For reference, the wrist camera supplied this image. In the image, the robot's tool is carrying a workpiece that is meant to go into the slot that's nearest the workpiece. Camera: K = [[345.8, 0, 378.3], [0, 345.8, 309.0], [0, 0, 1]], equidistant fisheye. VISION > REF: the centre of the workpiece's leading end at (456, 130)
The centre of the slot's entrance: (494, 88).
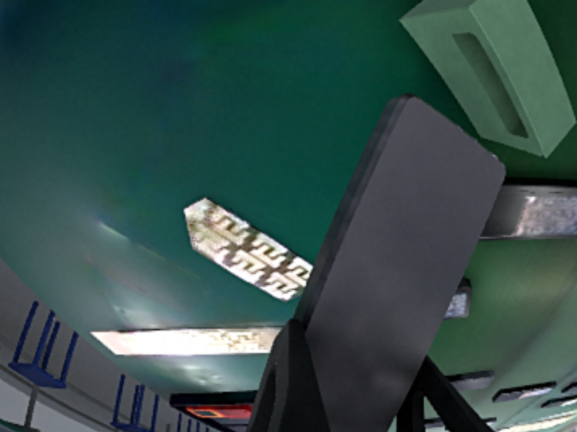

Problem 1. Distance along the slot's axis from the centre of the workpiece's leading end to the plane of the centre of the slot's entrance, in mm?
27 mm

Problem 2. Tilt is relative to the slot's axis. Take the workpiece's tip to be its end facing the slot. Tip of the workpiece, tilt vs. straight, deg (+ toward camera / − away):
-2°

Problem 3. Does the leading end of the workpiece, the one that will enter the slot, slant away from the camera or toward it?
away

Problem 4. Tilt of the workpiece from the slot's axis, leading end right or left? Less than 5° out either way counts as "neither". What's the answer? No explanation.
left

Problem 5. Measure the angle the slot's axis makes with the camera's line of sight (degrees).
58

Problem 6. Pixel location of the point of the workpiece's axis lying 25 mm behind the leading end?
(430, 190)

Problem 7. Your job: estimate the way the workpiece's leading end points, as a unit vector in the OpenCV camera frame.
[0.40, -0.90, -0.16]

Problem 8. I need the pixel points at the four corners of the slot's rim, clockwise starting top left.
(449, 34), (473, 32), (530, 139), (508, 133)

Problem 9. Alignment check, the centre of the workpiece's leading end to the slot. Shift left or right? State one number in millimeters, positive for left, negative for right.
1

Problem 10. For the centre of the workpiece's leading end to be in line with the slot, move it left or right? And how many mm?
1 mm left

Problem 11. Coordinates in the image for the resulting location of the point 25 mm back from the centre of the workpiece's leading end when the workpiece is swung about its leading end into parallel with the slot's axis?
(411, 178)

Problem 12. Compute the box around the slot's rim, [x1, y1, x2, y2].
[449, 32, 530, 139]

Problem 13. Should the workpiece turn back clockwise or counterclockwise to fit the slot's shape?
clockwise

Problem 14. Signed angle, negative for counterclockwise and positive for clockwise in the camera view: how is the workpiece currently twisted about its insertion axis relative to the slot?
-9°

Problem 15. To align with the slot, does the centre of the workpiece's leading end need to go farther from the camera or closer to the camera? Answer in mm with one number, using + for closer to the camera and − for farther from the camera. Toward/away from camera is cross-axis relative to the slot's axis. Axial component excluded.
-4

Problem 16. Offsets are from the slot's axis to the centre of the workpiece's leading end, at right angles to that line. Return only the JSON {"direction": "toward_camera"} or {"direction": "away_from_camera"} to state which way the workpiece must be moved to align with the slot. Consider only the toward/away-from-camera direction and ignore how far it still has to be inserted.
{"direction": "away_from_camera"}

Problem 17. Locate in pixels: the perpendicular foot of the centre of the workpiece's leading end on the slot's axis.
(452, 131)

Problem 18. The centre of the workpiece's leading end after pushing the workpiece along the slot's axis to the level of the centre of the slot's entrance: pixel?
(499, 86)
